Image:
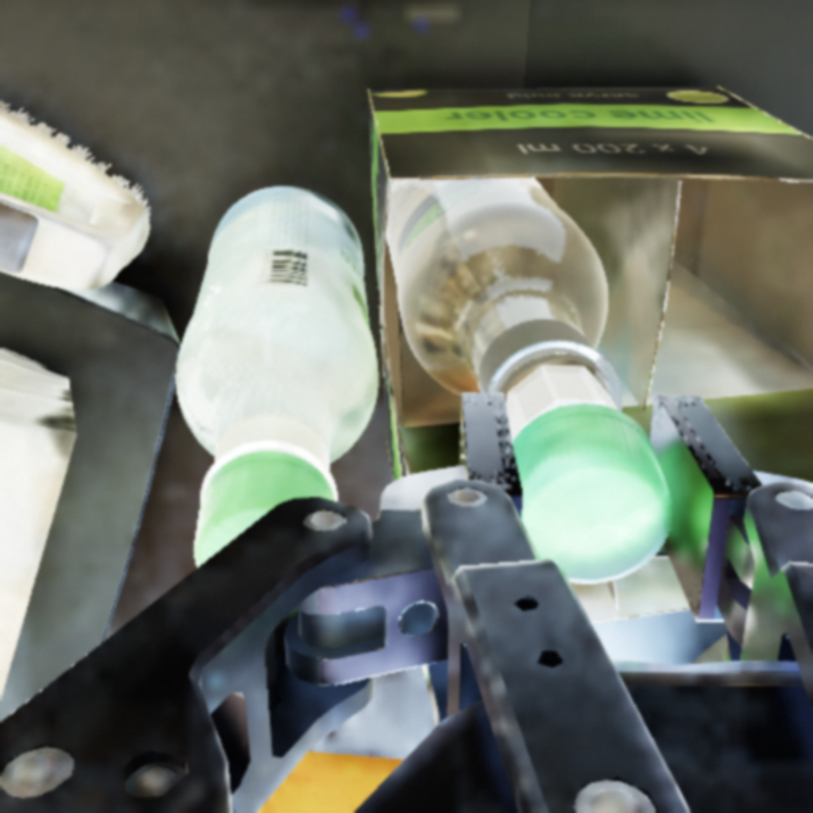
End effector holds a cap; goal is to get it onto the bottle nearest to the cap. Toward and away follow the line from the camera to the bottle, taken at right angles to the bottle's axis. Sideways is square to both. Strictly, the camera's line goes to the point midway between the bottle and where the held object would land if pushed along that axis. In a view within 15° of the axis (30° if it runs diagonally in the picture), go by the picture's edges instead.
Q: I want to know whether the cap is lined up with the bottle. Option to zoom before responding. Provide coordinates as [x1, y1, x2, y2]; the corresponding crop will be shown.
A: [470, 360, 720, 610]
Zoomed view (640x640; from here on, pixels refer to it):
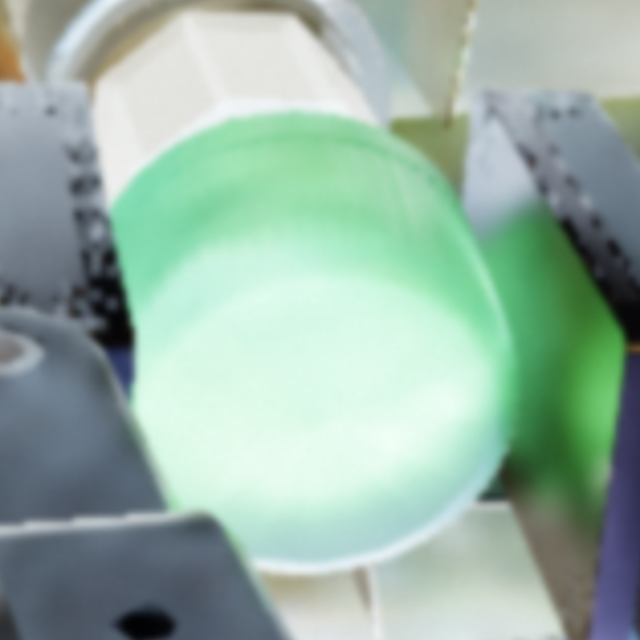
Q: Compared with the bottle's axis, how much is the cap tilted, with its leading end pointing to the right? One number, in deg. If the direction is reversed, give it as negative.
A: 5.9
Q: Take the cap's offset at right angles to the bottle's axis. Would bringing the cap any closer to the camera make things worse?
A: No
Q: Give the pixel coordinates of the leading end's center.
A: (279,274)
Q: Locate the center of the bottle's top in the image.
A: (261,226)
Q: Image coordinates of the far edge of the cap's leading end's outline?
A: (344,415)
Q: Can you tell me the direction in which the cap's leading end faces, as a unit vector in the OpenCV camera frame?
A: [0.02, -0.49, 0.87]
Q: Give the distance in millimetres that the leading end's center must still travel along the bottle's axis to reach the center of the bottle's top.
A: 2.5 mm
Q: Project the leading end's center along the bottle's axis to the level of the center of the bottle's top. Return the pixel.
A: (270,255)
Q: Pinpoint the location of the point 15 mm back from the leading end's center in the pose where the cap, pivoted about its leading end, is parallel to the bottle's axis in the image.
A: (337,400)
